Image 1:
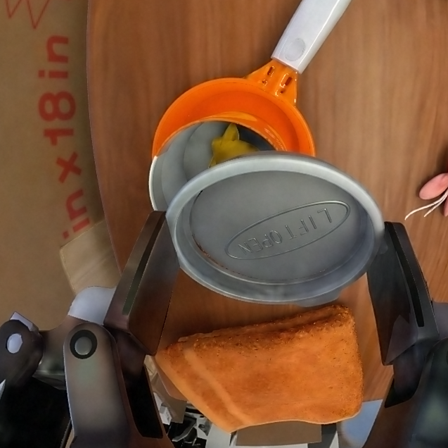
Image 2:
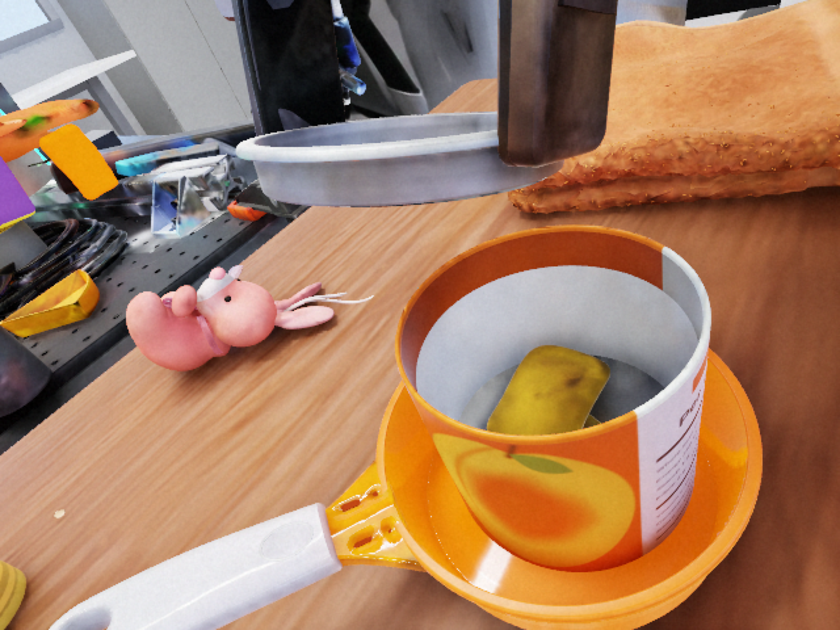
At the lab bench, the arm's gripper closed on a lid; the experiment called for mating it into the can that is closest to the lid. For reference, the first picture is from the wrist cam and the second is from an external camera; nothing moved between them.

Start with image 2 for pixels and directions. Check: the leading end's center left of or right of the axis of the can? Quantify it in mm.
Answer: left, 17.2 mm
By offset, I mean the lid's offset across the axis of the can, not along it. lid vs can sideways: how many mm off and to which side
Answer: 17.2 mm, left
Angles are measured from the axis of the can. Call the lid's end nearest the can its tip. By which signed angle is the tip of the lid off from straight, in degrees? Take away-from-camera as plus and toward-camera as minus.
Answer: -15°
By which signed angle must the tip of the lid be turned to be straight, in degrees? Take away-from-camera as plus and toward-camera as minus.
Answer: +15°
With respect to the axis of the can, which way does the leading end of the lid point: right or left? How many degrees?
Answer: left, 14°
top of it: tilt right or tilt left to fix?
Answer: left
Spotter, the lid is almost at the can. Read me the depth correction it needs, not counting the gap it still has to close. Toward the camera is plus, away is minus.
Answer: +17.0 mm
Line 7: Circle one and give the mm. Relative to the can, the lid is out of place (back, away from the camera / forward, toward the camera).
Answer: Back, away from the camera, 17.0 mm
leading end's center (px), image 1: (275, 230)
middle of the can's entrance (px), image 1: (218, 194)
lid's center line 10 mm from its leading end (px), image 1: (274, 255)
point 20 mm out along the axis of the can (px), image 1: (207, 212)
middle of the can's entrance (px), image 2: (536, 310)
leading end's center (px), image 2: (411, 174)
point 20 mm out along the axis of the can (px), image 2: (520, 232)
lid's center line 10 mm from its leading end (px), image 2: (407, 122)
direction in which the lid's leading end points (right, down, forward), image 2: [0.07, 0.90, 0.43]
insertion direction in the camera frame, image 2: [0.30, 0.73, 0.62]
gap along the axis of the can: 30.1 mm
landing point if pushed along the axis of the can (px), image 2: (449, 286)
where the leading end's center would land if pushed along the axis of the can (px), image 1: (275, 197)
